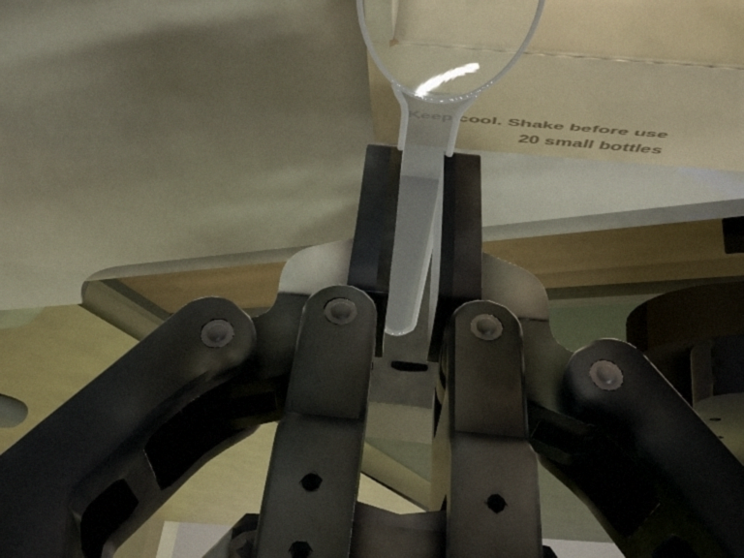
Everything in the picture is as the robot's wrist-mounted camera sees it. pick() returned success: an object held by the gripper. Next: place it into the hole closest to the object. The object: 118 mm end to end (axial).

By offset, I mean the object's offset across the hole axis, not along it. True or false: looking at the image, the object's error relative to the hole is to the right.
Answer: False
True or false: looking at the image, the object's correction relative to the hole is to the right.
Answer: True
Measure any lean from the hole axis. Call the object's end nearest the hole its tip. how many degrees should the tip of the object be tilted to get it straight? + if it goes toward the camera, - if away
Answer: -11°
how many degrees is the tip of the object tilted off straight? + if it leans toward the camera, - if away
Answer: +11°
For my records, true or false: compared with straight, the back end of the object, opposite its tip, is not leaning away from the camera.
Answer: False
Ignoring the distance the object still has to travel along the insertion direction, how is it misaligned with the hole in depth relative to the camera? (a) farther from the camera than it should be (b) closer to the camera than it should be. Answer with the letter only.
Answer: b
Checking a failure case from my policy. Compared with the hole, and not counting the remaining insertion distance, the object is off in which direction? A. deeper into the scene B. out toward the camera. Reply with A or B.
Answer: B
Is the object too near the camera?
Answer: Yes
